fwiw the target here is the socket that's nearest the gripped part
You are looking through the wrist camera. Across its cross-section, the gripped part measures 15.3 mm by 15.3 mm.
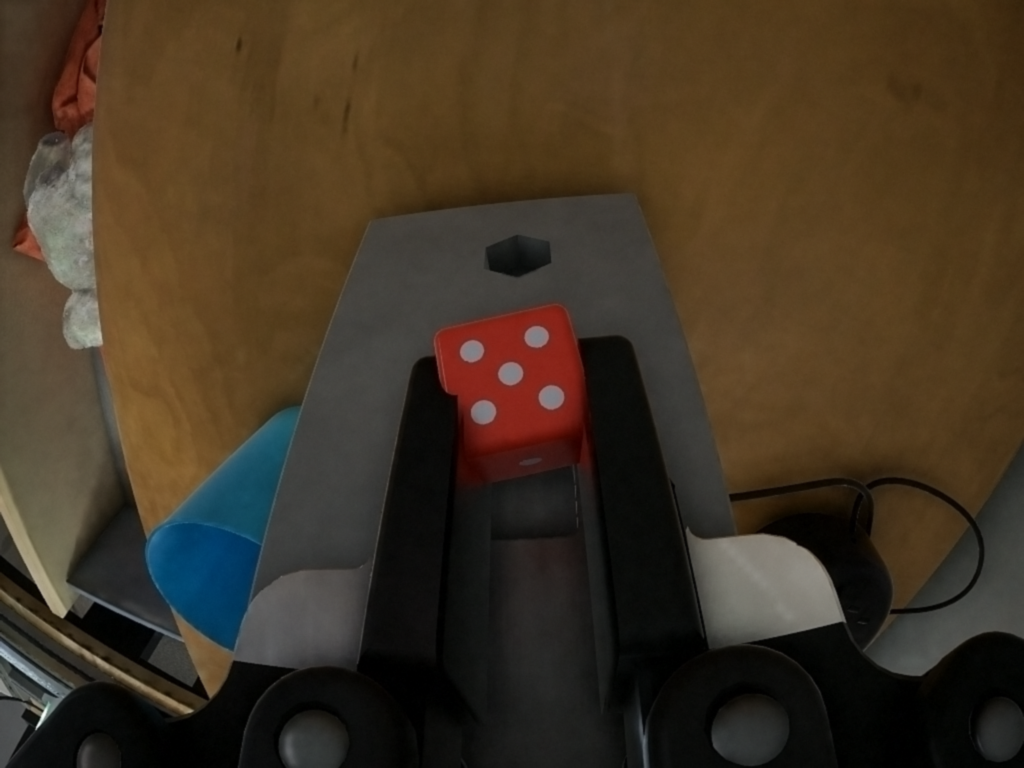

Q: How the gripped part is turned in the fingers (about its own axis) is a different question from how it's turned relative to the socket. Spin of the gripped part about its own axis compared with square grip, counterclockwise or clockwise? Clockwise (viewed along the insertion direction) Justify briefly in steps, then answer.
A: Across its leading end, its midline runs from [465, 432] to [579, 407]
Square in the fingers, that would run from [464, 424] to [580, 415]
So it's rolled about 8° counterclockwise
Final answer: counterclockwise
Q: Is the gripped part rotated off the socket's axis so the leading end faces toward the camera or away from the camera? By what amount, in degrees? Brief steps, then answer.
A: Leading end at [522, 419]
10 mm back along its center line: [515, 391]
If it were straight, that would be at [513, 366]
The difference has a component of 21.6 px toward the camera
At about 6.47 px/mm, that's 21.6 / 6.47 = 3.3 mm
Its rear end leans asin(3.3 / 10) = 19° that way, so its leading end points away from the camera
Final answer: 19° away
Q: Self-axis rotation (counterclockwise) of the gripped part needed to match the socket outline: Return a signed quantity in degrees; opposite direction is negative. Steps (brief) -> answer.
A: Across its leading end, its midline runs from [465, 432] to [579, 407]
Matched to the socket, that would run from [464, 423] to [580, 416]
So it's rolled about 10° counterclockwise
Final answer: -10
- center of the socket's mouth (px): [517, 487]
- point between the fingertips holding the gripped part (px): [527, 404]
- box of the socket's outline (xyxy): [457, 436, 578, 541]
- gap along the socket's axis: 16.5 mm
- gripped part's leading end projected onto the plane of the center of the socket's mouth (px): [533, 484]
